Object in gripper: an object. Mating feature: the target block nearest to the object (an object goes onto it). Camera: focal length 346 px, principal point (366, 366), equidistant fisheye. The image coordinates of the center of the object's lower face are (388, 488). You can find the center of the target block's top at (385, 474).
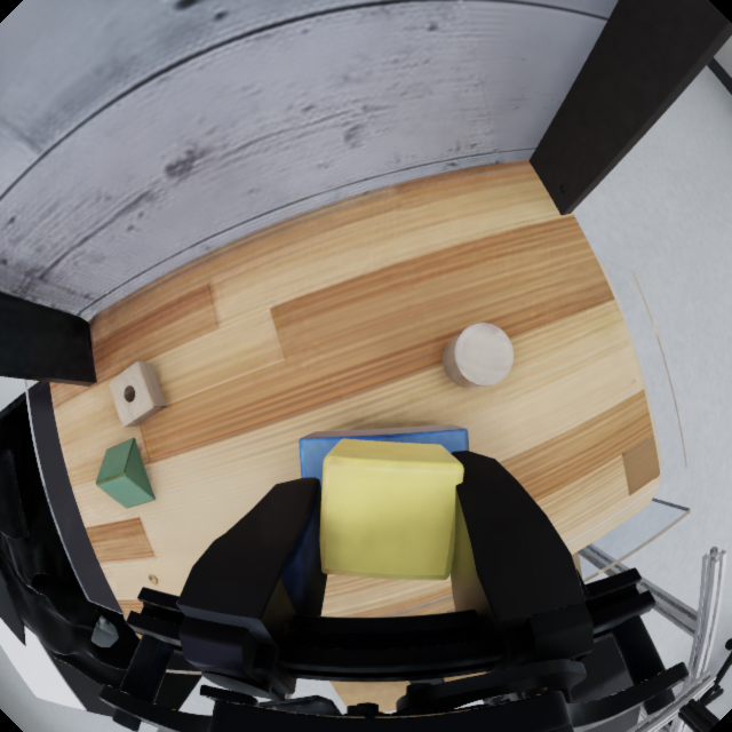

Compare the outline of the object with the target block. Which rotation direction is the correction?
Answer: Counterclockwise
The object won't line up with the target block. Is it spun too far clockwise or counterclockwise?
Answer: It's spun 7° too far clockwise.
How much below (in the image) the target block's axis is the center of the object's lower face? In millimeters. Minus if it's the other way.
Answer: 0.4
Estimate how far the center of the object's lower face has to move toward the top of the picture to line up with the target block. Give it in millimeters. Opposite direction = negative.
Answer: 0.4
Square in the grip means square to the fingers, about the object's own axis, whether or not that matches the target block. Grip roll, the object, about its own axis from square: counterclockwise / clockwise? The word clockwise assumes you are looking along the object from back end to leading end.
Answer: Clockwise
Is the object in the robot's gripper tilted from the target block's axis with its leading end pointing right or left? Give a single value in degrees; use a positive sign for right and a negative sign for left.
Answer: 1
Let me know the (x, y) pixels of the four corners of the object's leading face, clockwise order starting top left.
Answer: (340, 437), (442, 444), (433, 534), (335, 528)
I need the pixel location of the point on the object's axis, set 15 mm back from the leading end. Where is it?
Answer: (388, 504)
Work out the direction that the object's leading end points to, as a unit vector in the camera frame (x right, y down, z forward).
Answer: [0.05, 0.08, 1.00]
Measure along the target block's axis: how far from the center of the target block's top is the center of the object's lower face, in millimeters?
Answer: Hard to tell from nearly end-on: about 15 to 28 mm. A look from the side would help.
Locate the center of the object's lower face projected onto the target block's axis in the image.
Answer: (386, 487)
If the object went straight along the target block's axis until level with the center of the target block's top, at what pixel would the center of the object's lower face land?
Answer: (386, 475)
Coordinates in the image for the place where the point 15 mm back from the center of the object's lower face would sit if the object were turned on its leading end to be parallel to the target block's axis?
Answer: (389, 503)
